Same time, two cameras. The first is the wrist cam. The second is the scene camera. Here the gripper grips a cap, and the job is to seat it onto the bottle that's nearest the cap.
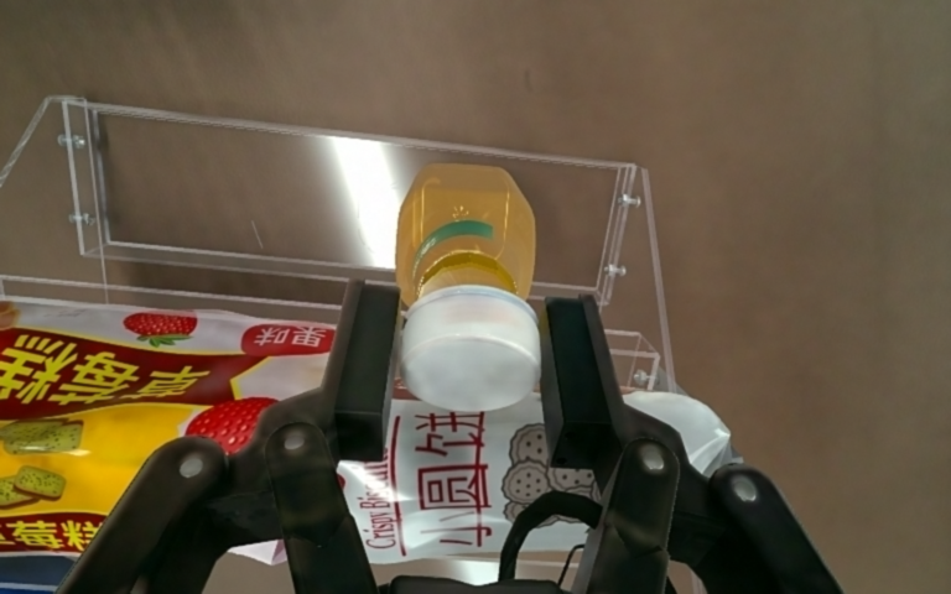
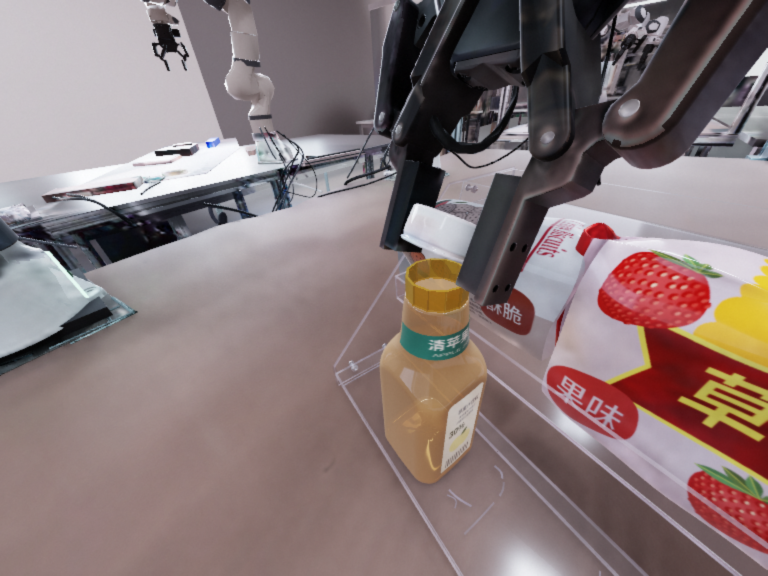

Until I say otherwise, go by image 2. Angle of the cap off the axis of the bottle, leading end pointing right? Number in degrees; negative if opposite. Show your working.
Leading end at (437, 251)
10 mm back along its center line: (446, 231)
If it were straight, that would be at (438, 232)
The difference has a component of 7.5 px right
At about 2.16 px/mm, that's 7.5 / 2.16 = 3.5 mm
Its back end leans asin(3.5 / 10) = 20° that way, so its leading end points left
Answer: -20
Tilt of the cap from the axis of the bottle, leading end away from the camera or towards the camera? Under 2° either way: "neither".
towards
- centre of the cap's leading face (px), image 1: (471, 328)
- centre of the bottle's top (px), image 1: (467, 313)
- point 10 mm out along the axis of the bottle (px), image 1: (468, 326)
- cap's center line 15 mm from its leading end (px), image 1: (470, 372)
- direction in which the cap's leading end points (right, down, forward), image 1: [0.01, -0.76, 0.65]
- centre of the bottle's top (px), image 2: (437, 273)
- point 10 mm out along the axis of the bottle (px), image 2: (438, 256)
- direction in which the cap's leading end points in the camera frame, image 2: [-0.36, 0.90, 0.26]
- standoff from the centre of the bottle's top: 12.3 mm
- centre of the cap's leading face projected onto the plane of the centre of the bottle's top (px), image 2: (436, 273)
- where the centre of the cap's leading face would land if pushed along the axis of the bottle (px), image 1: (470, 313)
